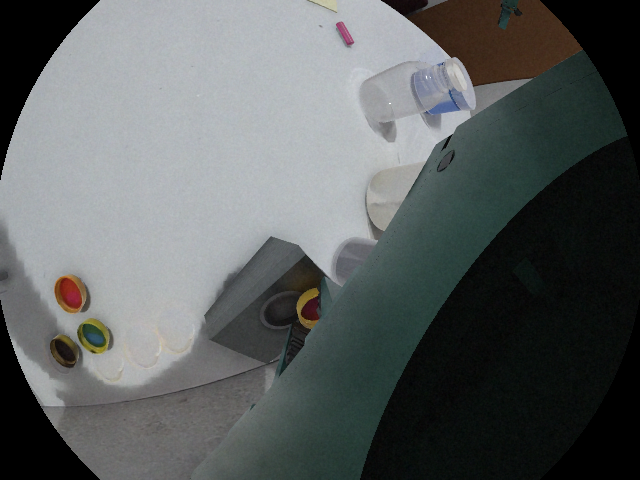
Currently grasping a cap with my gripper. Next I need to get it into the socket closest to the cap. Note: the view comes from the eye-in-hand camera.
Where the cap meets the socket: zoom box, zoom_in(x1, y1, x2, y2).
zoom_in(270, 240, 400, 370)
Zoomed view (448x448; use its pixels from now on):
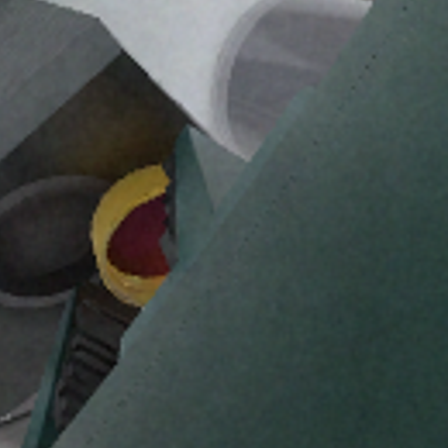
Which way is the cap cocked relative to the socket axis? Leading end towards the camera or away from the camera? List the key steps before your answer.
If it were straight, the cap would be seen about 49° from end-on
It's seen about 38° from end-on
Its back end leans 49 - 38 = 11° towards the camera, so its leading end points away from the camera
=> away
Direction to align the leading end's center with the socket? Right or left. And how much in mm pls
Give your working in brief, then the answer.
Leading end at x=154, y=219, socket at x=52, y=245
Gap along the axis ≈ 3.7 mm
Pushed straight in, it lands at x=146, y=207
Its miss has a component of 101.4 px right
Scale that way ≈ 5.3 px/mm
Offset = 101.4 / 5.3 = 19.1 mm
=> left, 19.1 mm
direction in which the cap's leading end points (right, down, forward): [-0.33, -0.28, 0.90]
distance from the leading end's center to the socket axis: 19.4 mm
